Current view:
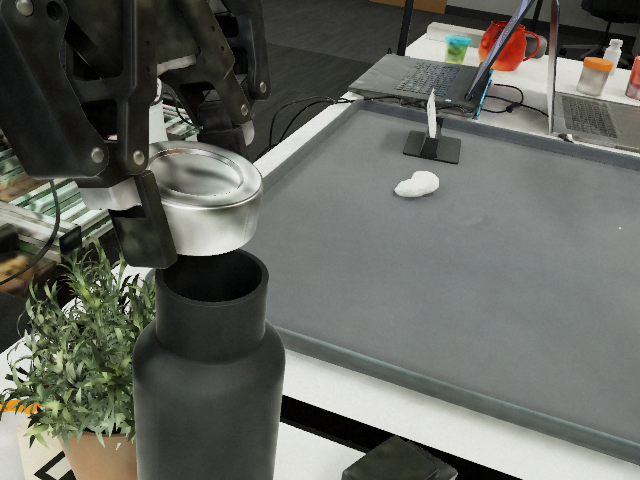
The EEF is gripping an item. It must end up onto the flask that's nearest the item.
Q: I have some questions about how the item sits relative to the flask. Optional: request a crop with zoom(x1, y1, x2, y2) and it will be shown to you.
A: zoom(60, 110, 340, 390)
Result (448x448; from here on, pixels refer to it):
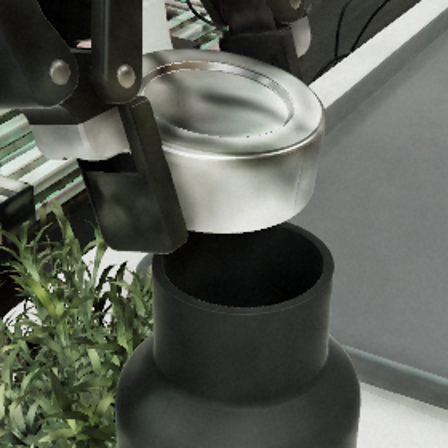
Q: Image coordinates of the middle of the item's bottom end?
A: (207, 171)
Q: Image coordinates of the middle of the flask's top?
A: (244, 260)
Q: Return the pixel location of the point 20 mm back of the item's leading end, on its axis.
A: (216, 106)
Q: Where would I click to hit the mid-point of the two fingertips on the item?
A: (224, 211)
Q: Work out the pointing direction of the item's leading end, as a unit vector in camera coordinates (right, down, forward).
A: [-0.22, 0.82, 0.53]
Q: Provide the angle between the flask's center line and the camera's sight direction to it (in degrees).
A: 57 degrees
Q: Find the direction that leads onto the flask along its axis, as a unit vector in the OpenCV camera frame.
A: [-0.11, 0.86, 0.49]
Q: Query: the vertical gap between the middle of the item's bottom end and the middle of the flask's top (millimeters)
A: 23 mm
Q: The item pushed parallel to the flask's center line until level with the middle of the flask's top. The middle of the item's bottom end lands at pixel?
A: (207, 243)
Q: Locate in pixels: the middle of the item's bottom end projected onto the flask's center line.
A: (246, 187)
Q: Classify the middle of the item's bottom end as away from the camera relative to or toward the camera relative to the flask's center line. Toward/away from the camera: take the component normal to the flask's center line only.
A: away
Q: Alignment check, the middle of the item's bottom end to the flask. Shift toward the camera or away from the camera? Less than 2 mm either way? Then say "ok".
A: toward
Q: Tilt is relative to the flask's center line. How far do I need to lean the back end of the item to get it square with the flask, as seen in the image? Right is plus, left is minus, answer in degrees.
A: -6°
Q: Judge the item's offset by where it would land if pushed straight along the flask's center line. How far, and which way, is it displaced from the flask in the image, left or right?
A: 10 mm left
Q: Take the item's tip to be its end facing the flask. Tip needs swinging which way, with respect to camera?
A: Toward the camera.
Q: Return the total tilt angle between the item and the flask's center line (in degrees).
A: 7 degrees
